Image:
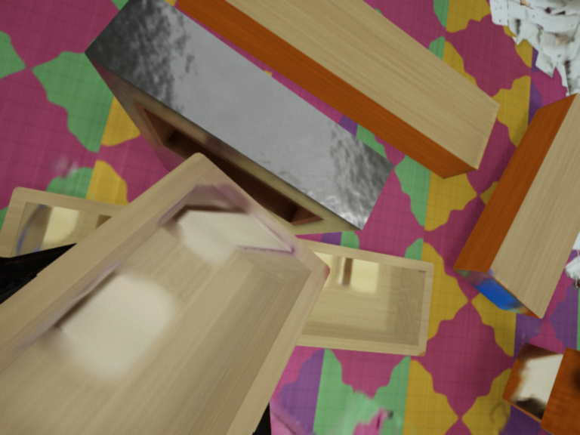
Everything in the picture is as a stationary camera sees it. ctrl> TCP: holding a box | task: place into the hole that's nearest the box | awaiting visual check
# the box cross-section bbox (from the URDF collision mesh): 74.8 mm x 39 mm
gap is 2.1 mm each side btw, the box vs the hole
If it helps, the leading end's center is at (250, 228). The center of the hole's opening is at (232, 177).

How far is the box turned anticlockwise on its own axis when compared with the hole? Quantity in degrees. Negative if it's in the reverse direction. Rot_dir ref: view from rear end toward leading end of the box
-3
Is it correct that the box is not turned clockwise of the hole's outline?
No
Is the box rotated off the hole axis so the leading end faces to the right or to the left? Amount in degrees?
Right, 9 degrees
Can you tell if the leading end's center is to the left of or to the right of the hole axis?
Right
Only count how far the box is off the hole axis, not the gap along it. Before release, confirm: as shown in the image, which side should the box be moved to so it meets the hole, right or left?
Left
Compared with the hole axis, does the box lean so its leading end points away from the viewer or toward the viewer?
Away
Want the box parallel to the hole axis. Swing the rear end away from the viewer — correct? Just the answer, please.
Yes
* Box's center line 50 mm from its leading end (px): (176, 320)
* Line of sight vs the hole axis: 77 degrees
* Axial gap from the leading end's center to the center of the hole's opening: 16.4 mm
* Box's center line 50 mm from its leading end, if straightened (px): (192, 326)
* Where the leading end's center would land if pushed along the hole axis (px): (267, 199)
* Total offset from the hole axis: 19.9 mm
